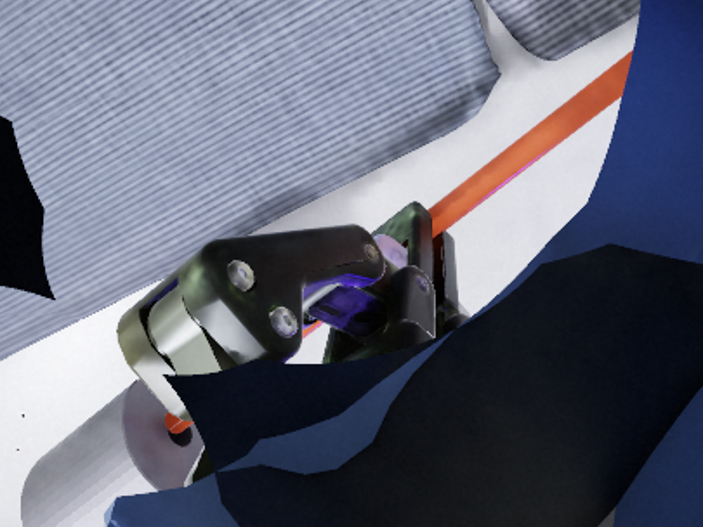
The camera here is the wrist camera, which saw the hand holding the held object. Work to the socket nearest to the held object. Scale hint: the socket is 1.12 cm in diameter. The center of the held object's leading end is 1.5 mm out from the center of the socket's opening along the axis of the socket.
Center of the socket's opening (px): (179, 431)
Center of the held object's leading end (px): (173, 422)
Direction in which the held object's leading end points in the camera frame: [-0.73, 0.62, 0.29]
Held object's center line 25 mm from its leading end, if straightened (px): (220, 387)
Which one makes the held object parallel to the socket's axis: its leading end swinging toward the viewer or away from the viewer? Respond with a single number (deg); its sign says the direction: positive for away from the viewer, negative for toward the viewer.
0
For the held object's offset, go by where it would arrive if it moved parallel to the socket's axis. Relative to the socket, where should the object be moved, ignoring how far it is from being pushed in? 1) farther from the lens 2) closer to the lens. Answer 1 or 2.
1
